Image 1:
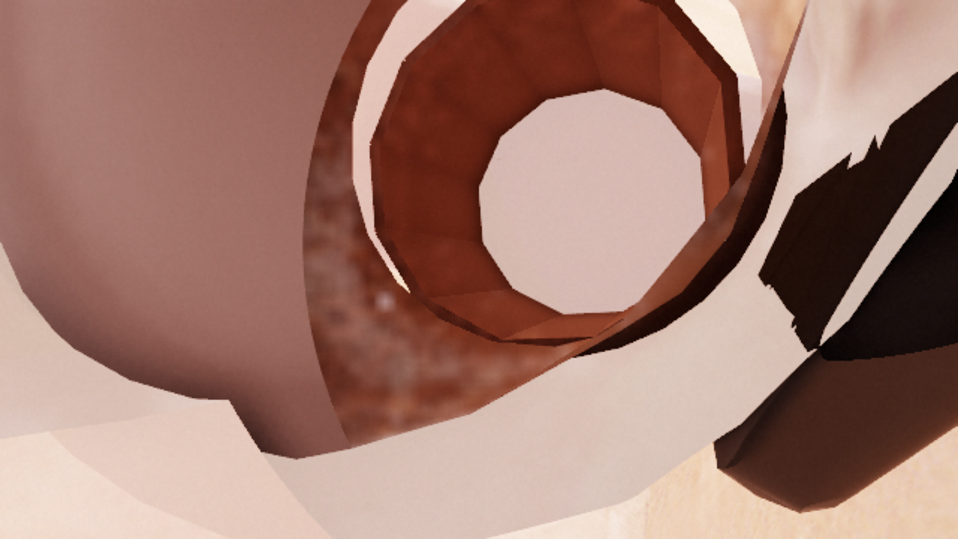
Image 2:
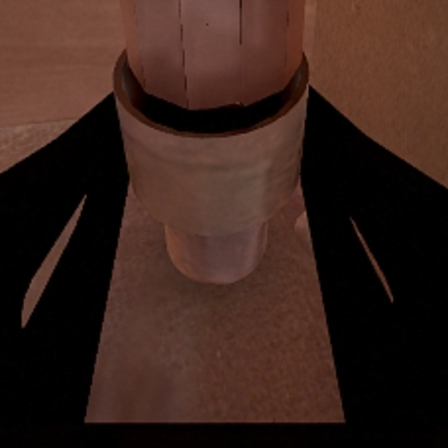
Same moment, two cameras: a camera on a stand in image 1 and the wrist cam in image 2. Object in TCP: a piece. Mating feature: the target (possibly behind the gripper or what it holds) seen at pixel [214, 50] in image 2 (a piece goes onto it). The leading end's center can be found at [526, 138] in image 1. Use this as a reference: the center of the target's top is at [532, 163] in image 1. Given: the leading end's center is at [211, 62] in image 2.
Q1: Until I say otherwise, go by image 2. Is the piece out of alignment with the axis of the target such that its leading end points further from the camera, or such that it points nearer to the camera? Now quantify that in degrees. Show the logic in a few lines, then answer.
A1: Leading end at [211, 62]
50 mm back along its center line: [215, 198]
If it were straight, that would be at [217, 204]
The difference has a component of 6.7 px further from the camera
At about 3.21 px/mm, that's 6.7 / 3.21 = 2.1 mm
Its back end leans asin(2.1 / 50) = 2° that way, so its leading end points nearer to the camera
Final answer: nearer, 2°
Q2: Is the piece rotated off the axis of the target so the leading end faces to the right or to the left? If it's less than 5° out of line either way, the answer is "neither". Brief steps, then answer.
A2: Leading end at [211, 62]
50 mm back along its center line: [215, 198]
If it were straight, that would be at [217, 204]
The difference has a component of 2.1 px to the left
At about 3.46 px/mm, that's 2.1 / 3.46 = 0.6 mm
Its back end leans asin(0.6 / 50) = 1° that way, so its leading end points to the right
Final answer: neither
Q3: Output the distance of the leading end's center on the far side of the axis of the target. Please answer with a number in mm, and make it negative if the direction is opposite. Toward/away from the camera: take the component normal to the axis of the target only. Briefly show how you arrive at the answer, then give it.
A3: Image 2: leading end at [211, 62], target at [214, 50]
Image 1: leading end at [526, 138], target at [532, 163]
Let g be the gap along the axis, d the offset away from image 2's camera, and s the offset to the right in image 2
s ≈ -1.0 mm
In image 2 it looks 2.7 mm out along the axis: 0.81 g - 0.58 d = 2.7
In image 1 it looks -1.6 mm across the axis (down is positive): 0.98 d - 0.19 s = -1.6
Solving: g = 2.0 mm, d = -1.8 mm
Final answer: -1.8
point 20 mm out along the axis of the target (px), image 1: [455, 105]
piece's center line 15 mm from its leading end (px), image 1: [465, 96]
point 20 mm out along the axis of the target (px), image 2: [217, 115]
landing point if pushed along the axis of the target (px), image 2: [210, 55]
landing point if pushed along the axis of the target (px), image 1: [532, 143]
